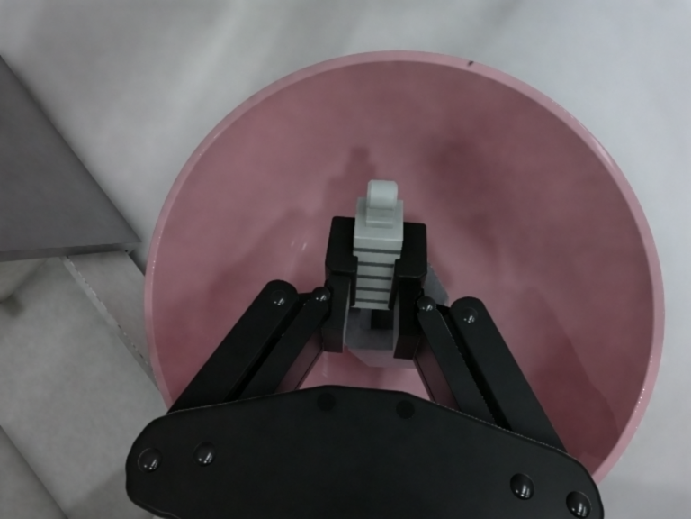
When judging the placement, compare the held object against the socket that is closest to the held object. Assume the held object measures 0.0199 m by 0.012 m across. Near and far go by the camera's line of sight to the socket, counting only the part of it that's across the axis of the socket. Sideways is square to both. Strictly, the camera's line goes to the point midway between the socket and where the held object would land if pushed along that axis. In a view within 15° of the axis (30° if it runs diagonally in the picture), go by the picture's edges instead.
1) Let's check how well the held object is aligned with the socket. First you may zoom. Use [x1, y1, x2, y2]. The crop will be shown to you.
[240, 140, 490, 390]
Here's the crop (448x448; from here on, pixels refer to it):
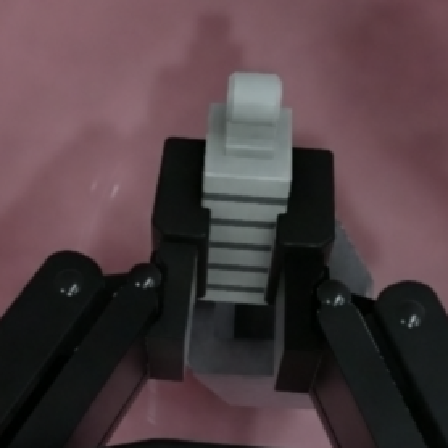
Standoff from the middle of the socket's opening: 5 mm
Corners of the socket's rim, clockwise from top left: (220, 216), (298, 217), (293, 340), (213, 337)
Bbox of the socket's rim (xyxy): [213, 216, 298, 340]
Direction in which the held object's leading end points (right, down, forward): [-0.02, 0.61, 0.80]
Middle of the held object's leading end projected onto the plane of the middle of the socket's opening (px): (240, 259)
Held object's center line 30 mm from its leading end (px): (250, 129)
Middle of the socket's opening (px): (256, 276)
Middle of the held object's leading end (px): (236, 252)
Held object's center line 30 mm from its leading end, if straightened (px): (208, 191)
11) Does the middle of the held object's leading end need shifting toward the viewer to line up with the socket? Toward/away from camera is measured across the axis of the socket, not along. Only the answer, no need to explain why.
Yes
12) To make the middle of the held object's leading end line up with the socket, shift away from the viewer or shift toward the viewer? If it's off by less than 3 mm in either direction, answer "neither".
Toward
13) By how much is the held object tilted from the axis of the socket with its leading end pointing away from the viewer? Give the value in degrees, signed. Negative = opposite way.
-14
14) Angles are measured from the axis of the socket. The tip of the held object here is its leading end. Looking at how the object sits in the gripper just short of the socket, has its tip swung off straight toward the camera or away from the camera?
Its tip has swung 14° toward the camera.
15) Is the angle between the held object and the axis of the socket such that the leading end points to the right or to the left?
Left
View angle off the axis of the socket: 16 degrees
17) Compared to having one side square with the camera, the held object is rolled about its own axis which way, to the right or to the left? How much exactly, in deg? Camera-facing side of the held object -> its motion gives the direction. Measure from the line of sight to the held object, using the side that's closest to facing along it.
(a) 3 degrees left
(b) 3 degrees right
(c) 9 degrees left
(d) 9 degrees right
b
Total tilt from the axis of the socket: 22 degrees
